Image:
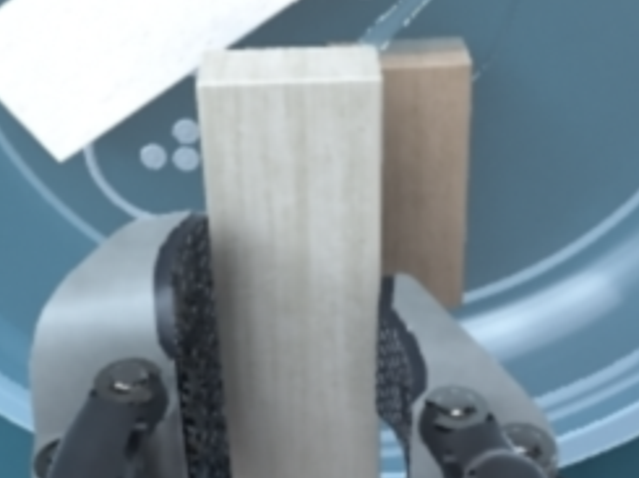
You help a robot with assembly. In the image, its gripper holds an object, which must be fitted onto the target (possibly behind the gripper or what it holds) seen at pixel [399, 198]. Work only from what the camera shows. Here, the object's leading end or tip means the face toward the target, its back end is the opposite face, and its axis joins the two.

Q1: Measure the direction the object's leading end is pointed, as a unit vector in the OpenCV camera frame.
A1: [-0.03, -0.49, 0.87]
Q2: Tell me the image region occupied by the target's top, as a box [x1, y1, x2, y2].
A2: [324, 61, 475, 317]
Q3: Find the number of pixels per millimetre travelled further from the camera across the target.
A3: 4.1
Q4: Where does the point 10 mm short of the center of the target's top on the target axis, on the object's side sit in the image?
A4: [404, 223]
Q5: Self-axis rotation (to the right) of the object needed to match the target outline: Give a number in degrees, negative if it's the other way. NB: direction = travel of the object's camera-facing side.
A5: -1
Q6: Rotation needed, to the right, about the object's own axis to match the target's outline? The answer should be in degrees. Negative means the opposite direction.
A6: -1
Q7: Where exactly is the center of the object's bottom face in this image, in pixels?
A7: [298, 267]
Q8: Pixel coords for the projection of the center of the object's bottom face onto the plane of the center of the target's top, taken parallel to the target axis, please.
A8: [297, 211]
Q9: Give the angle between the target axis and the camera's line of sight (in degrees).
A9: 31°
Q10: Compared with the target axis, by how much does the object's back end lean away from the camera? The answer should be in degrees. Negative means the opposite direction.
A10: -1
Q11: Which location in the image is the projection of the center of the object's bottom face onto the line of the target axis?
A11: [409, 253]
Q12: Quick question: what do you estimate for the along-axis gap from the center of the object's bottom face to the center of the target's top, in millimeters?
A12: 21 mm
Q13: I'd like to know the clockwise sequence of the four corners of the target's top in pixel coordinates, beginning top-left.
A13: [324, 67], [475, 61], [464, 311], [332, 317]
